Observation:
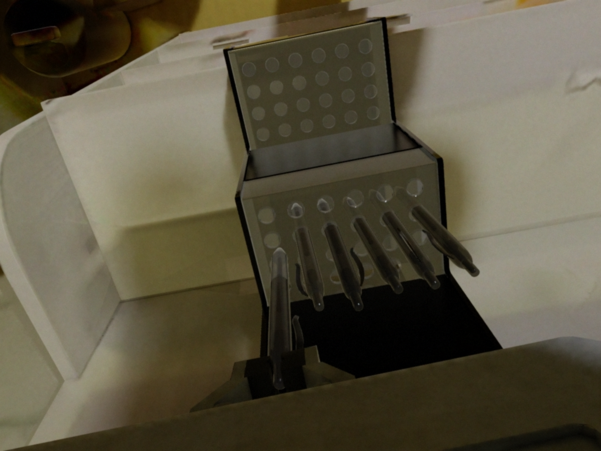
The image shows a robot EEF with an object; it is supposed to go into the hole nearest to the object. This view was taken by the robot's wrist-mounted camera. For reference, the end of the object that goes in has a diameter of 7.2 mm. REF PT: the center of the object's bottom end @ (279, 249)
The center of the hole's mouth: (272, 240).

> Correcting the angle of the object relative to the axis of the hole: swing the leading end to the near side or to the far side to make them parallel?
Near side
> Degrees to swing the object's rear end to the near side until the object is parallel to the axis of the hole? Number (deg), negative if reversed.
-7
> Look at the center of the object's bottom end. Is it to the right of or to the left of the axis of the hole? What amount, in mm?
4.9 mm right
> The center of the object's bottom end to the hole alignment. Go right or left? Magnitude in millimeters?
4.9 mm left
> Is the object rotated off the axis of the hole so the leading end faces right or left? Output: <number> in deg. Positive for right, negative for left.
0
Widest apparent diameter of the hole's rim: 16 px
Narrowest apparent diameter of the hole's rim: 14 px
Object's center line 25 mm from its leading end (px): (279, 264)
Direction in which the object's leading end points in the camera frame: [-0.04, -0.31, 0.95]
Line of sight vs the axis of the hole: 27°
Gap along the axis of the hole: 13.5 mm
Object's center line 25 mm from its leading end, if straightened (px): (279, 268)
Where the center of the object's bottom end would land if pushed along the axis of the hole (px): (279, 240)
